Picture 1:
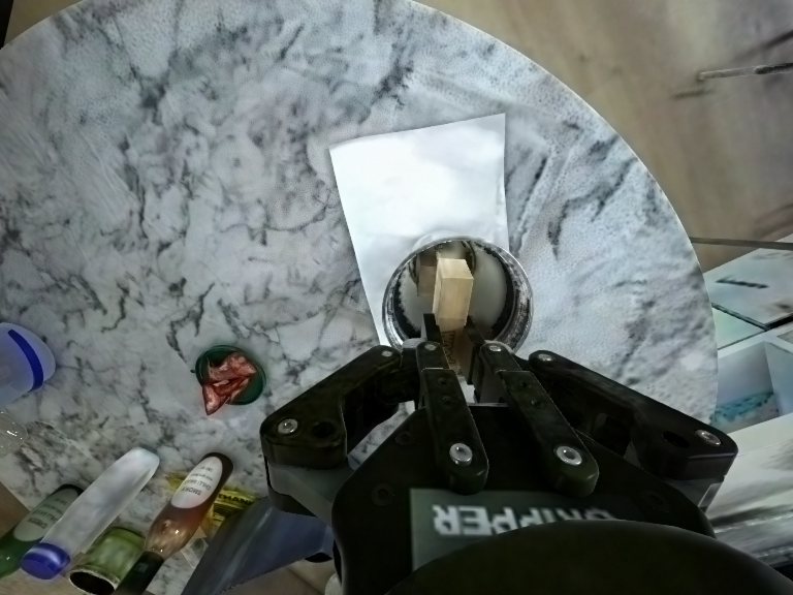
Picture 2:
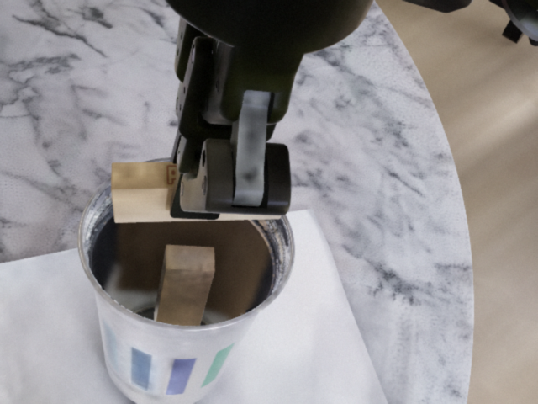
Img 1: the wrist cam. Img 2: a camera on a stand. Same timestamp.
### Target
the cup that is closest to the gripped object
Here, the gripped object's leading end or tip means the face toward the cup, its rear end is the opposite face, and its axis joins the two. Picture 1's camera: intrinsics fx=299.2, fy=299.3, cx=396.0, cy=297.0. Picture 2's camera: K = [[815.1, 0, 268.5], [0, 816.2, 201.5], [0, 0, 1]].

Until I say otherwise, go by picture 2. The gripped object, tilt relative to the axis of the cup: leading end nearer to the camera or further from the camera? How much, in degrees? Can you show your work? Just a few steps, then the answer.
Leading end at (197, 207)
10 mm back along its center line: (198, 195)
If it were straight, that would be at (200, 194)
The difference has a component of 0.9 px nearer to the camera
At about 1.76 px/mm, that's 0.9 / 1.76 = 0.5 mm
Its rear end leans asin(0.5 / 10) = 3° that way, so its leading end points further from the camera
Final answer: further, 3°

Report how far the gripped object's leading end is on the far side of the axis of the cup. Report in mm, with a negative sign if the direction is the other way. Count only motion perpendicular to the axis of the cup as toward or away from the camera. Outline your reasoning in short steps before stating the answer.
Picture 2: leading end at (197, 207), cup at (189, 237)
Picture 1: leading end at (444, 317), cup at (456, 315)
Let g be the gap along the axis, d the offset away from picture 2's camera, and s the offset to the right in picture 2
s ≈ 0.9 mm
In picture 2 it looks 14.1 mm out along the axis: 0.58 g + 0.82 d = 14.1
In picture 1 it looks -0.5 mm out along the axis: 0.44 g - 0.48 d - 0.76 s = -0.5
Solving: g = 10.8 mm, d = 9.5 mm
Final answer: 9.5
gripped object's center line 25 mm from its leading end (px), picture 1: (448, 342)
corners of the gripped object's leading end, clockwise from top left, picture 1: (437, 257), (465, 259), (449, 366), (426, 364)
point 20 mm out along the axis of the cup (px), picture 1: (460, 329)
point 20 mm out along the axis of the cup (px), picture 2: (194, 212)
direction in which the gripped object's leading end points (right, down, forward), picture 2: [-0.09, 0.58, 0.81]
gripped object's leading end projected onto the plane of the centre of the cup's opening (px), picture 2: (194, 221)
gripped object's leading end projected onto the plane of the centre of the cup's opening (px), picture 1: (442, 309)
